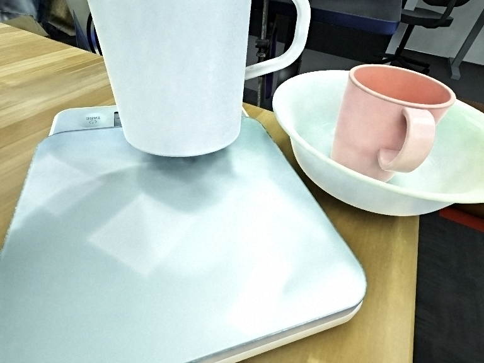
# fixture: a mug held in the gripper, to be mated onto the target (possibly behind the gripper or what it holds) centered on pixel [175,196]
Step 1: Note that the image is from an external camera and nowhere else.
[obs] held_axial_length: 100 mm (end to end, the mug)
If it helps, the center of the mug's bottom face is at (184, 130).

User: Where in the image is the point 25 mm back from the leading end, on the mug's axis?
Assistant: (180, 87)

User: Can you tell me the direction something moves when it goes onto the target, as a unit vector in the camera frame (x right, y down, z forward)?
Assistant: [-0.09, 0.73, 0.67]

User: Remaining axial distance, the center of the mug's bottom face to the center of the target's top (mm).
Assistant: 15.7 mm

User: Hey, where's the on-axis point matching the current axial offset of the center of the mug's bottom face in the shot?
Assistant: (172, 173)

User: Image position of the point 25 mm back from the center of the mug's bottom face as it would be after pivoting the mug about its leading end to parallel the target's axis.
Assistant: (181, 89)

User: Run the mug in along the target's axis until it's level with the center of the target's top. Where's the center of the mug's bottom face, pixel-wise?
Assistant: (185, 152)

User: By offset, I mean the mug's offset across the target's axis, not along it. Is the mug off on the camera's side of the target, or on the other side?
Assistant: the other side

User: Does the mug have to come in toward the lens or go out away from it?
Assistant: in

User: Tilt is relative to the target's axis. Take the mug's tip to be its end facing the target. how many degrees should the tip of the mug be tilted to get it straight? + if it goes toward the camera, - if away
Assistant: -7.9°

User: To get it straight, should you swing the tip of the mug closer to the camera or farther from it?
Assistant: farther

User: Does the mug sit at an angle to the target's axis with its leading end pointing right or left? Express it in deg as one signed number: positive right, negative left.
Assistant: 0.8

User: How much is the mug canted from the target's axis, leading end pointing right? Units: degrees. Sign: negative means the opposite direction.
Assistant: 0.8

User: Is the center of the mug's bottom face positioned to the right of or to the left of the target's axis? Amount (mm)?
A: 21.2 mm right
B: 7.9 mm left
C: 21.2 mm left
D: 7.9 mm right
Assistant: D
